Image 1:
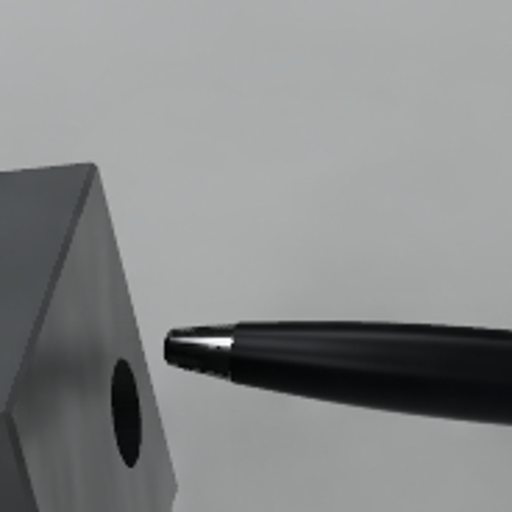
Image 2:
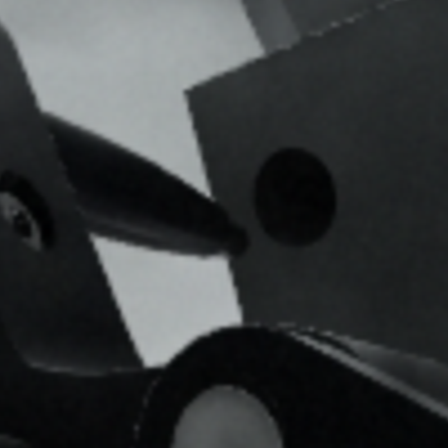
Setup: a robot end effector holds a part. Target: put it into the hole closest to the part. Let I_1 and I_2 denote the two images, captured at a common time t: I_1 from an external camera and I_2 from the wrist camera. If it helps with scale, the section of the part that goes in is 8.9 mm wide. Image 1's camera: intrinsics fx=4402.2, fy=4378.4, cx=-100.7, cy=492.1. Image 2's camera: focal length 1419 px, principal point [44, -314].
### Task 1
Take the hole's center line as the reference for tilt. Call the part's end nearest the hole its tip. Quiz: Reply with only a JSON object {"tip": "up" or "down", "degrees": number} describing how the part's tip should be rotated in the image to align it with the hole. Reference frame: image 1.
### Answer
{"tip": "down", "degrees": 11}
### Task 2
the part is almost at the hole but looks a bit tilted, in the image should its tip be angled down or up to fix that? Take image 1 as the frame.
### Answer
its tip should be angled down.
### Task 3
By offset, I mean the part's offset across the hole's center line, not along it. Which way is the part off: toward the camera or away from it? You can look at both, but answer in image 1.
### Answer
Away from the camera, 3.8 mm.
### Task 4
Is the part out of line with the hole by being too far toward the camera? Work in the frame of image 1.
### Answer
No
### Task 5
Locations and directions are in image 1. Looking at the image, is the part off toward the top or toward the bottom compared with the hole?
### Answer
It's off toward the top of the image.
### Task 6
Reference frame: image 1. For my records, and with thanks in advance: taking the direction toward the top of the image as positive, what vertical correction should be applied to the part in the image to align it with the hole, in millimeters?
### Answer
-5.9 mm
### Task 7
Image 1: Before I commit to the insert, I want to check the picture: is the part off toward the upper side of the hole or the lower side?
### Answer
It's off toward the upper side in the picture.
